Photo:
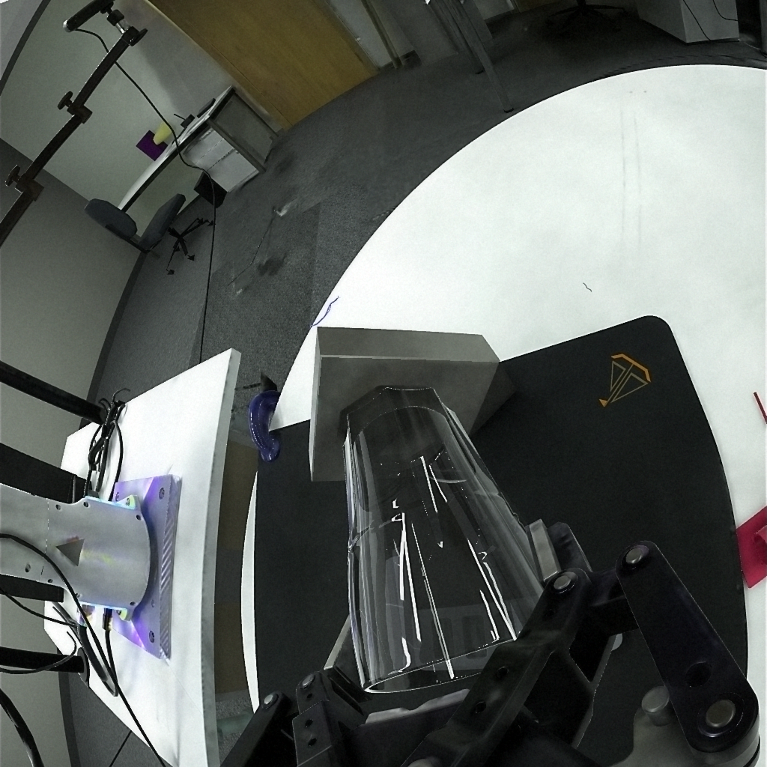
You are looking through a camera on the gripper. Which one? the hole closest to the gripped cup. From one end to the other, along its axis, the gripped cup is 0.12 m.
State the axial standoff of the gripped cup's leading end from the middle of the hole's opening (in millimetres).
16.5 mm
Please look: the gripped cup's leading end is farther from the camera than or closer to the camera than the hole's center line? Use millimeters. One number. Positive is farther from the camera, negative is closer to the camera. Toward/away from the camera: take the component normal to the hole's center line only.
-15.5
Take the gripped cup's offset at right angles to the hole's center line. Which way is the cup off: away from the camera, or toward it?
toward
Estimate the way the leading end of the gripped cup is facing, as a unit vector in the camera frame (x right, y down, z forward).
[-0.19, -0.62, 0.76]
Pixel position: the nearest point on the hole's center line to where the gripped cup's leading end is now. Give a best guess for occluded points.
(397, 448)
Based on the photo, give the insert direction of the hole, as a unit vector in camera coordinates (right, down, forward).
[-0.19, -0.63, 0.76]
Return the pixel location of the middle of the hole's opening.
(391, 427)
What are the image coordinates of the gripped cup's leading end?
(398, 428)
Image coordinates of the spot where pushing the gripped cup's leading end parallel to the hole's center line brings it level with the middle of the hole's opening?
(391, 407)
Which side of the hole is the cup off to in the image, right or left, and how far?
Right, 3.3 mm
